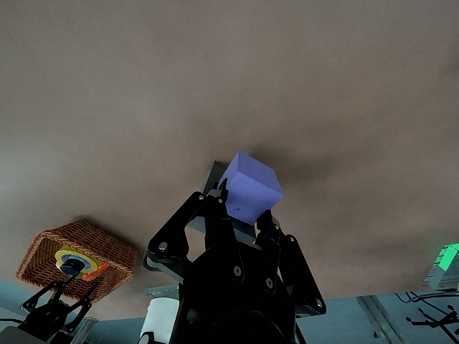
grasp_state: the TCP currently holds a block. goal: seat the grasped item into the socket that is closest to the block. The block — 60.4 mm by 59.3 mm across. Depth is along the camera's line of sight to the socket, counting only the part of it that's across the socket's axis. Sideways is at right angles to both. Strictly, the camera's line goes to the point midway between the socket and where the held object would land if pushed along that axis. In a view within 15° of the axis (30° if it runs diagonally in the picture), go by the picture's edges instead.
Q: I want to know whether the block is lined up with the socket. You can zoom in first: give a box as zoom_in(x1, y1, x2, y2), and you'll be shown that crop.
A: zoom_in(170, 150, 280, 260)
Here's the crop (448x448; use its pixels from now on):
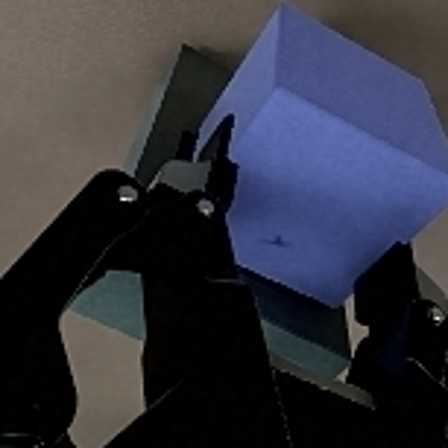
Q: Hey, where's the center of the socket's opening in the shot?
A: (245, 211)
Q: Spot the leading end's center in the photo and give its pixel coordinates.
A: (261, 210)
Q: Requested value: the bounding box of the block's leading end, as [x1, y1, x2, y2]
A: [170, 126, 336, 312]
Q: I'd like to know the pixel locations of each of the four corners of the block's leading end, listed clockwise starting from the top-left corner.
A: (200, 126), (328, 190), (336, 312), (170, 237)
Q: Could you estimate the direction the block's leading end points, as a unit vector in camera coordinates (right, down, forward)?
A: [-0.49, 0.73, 0.48]
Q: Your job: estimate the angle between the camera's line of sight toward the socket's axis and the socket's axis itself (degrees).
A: 56 deg
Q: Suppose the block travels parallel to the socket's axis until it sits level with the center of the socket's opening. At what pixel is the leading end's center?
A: (255, 217)
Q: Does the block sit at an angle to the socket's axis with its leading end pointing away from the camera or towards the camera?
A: away
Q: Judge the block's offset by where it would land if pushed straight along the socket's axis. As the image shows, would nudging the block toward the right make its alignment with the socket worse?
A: Yes
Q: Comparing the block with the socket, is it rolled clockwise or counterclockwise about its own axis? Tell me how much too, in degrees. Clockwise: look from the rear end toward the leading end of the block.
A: 0 deg
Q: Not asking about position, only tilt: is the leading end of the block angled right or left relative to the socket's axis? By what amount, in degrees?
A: right, 1 deg
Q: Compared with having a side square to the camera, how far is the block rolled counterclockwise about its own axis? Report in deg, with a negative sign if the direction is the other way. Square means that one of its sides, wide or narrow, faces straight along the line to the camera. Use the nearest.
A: 23
